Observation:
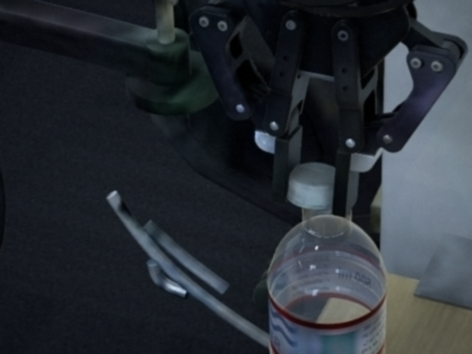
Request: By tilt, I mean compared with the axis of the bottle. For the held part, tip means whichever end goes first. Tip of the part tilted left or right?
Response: Left
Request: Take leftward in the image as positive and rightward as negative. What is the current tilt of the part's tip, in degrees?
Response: 3°
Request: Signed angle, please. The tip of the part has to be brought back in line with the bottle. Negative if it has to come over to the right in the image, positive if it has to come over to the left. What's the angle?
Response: -3°
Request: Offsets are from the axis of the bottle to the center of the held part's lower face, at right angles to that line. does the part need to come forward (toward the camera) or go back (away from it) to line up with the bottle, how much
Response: back, 1.8 mm
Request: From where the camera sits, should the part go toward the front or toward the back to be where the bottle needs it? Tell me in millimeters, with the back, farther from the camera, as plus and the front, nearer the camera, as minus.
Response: +1.8 mm
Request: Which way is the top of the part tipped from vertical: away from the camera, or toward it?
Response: away
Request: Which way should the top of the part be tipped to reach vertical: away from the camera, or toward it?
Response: toward
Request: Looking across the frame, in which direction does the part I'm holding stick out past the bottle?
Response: To the left.
